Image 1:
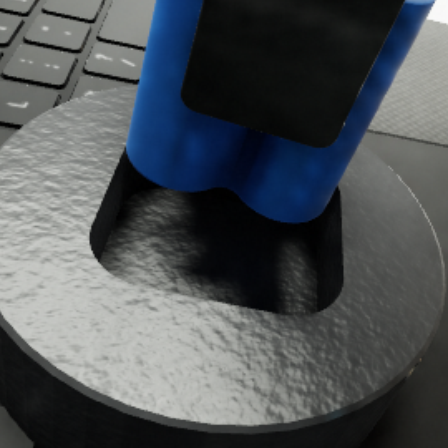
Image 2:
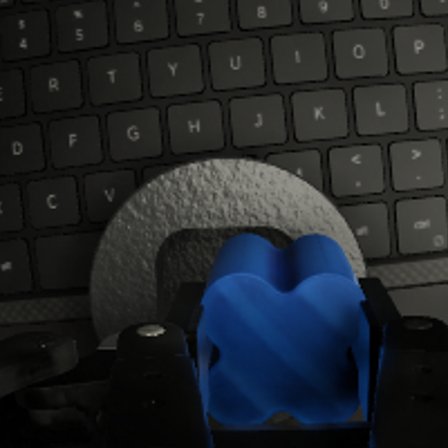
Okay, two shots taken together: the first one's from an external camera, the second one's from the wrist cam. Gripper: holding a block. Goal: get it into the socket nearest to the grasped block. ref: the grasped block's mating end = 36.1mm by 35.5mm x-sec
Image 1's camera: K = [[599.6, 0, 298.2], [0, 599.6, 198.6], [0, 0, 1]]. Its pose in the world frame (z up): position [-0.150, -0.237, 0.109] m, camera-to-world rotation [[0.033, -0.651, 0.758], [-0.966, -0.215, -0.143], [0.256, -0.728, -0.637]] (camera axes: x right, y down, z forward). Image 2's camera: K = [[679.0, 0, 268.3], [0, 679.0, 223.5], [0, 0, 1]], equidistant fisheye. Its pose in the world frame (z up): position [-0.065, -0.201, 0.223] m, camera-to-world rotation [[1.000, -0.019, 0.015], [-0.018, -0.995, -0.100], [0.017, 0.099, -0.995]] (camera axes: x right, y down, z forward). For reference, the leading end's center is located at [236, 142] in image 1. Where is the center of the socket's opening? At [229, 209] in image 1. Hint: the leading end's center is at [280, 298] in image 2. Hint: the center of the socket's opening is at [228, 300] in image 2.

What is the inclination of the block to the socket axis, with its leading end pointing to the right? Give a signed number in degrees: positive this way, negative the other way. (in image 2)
0.8
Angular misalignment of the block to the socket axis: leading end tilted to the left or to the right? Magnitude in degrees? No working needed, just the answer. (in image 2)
0.8° right
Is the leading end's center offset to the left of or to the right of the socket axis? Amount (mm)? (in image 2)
14.3 mm right
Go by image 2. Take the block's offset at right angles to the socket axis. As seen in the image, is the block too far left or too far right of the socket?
Too far right
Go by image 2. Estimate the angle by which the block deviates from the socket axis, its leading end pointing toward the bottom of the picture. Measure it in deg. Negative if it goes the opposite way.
-4.6
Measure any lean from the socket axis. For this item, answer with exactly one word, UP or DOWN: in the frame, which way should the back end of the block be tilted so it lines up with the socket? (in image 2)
UP
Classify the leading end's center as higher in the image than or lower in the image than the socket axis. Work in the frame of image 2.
Higher
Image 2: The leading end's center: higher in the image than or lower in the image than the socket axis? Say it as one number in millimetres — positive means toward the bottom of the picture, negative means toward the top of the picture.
-1.3
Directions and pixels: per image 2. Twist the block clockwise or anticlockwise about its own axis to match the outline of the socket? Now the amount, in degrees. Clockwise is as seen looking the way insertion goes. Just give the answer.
1.3° anticlockwise
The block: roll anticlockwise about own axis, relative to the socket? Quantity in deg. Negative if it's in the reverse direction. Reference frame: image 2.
-1.3
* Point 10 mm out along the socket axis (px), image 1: [240, 165]
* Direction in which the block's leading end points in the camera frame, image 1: [-0.33, 0.70, 0.63]
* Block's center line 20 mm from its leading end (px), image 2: [282, 321]
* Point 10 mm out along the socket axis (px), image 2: [226, 308]
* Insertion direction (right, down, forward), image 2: [-0.02, -0.10, 0.99]
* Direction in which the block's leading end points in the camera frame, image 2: [0.00, -0.18, 0.98]
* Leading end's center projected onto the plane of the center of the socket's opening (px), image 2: [279, 295]
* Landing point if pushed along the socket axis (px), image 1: [232, 158]
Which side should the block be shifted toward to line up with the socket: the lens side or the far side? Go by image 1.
the lens side
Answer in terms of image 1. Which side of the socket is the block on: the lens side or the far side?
the far side
